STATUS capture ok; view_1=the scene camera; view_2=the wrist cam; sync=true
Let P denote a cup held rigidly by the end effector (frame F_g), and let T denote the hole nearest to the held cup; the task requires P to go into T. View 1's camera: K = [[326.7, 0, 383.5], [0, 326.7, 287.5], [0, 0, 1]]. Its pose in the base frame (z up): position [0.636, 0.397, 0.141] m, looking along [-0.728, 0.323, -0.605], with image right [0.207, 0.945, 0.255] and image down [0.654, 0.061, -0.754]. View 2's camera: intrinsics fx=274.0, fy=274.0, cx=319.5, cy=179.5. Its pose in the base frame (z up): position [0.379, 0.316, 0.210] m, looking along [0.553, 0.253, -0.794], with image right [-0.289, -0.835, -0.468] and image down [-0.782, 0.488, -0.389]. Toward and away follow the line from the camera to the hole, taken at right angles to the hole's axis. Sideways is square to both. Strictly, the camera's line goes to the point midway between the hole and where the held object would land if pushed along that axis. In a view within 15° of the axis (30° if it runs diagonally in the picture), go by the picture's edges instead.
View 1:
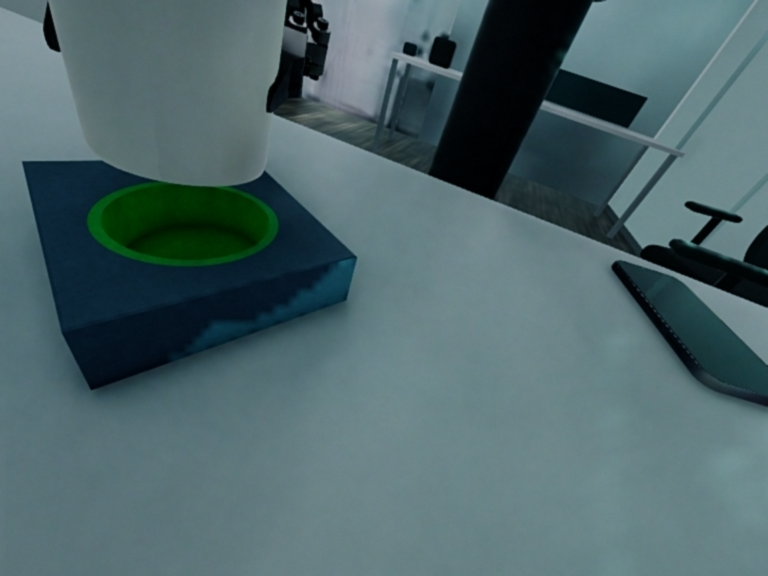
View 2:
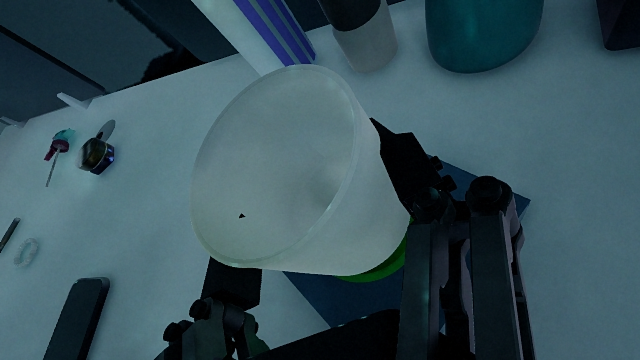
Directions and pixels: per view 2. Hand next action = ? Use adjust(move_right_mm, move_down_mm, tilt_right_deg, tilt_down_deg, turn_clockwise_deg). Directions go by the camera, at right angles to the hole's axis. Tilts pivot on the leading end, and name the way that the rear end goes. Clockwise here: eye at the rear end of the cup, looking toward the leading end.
adjust(-4.4, -6.1, 2, -2, 0)
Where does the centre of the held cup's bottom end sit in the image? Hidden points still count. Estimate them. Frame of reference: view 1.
(185, 154)
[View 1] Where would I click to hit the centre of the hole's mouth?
(193, 216)
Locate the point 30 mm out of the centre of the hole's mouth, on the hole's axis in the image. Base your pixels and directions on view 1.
(187, 163)
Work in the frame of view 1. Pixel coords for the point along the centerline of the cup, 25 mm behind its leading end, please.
(183, 100)
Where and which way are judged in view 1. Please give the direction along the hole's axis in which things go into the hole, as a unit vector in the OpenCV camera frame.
[-0.26, 0.75, 0.61]
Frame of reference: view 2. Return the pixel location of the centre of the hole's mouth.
(358, 215)
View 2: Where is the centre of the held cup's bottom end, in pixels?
(347, 208)
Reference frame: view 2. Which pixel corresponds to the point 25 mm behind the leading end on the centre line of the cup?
(327, 196)
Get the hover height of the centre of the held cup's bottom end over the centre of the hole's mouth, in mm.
31.2
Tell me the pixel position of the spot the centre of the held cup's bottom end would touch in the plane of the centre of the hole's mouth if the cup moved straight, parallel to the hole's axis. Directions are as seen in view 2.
(365, 222)
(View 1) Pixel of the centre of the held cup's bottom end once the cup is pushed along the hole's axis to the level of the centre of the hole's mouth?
(192, 210)
